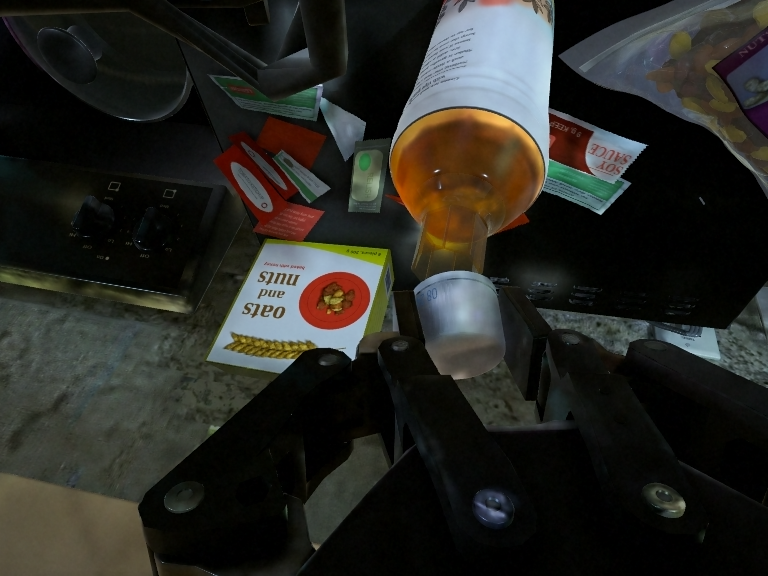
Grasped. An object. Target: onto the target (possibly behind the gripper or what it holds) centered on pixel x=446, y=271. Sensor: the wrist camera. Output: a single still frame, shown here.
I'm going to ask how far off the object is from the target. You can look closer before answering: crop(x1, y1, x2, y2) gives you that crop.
crop(360, 190, 570, 400)
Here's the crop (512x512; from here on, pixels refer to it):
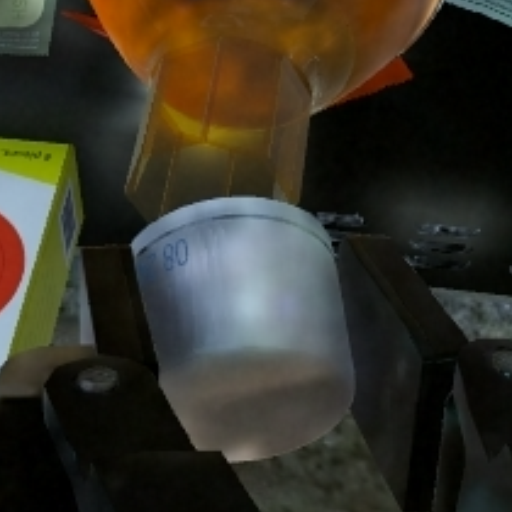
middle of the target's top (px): (209, 197)
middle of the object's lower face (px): (226, 266)
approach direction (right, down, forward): [0.20, -0.78, 0.60]
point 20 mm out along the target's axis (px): (191, 308)
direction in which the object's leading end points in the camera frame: [-0.02, -0.77, 0.64]
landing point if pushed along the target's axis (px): (232, 224)
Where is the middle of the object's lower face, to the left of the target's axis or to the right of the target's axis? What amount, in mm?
right, 3.9 mm
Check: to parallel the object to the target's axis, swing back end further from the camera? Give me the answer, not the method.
yes
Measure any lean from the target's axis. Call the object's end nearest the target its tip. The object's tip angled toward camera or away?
away
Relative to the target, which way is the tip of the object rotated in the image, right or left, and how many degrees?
Left, 12.4 degrees
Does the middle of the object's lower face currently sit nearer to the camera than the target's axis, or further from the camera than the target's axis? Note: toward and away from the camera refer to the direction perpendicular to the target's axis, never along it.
further
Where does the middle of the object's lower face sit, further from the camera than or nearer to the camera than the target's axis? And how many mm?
further, 5.4 mm
